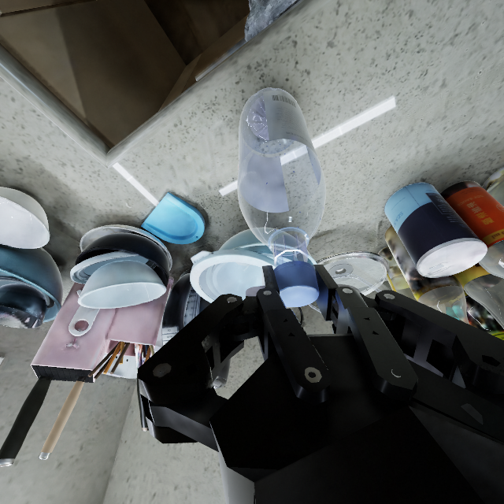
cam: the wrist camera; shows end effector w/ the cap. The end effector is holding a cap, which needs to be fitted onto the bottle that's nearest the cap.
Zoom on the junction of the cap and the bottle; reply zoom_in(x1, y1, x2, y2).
zoom_in(250, 230, 350, 330)
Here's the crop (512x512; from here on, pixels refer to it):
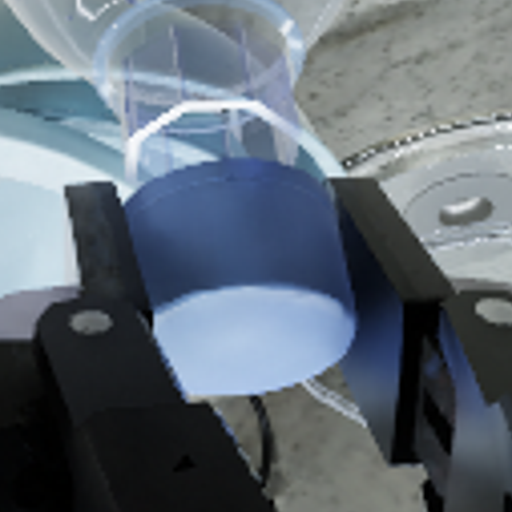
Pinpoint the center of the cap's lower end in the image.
(222, 224)
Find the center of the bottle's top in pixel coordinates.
(211, 157)
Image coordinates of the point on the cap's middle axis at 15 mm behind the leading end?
(236, 321)
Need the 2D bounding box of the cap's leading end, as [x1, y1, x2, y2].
[112, 156, 334, 283]
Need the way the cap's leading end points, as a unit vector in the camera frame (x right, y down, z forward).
[-0.02, -0.77, 0.64]
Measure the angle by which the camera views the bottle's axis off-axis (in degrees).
52°
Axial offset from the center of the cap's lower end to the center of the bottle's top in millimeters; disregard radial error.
7.2 mm
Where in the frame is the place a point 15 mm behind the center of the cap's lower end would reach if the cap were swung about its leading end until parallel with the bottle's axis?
(236, 320)
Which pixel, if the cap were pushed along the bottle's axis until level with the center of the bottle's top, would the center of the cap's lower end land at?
(215, 182)
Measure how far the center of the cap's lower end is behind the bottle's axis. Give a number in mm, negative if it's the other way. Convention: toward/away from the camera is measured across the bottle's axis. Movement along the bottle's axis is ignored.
5.6
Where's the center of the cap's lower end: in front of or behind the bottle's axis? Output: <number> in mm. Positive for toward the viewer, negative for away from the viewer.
-5.6
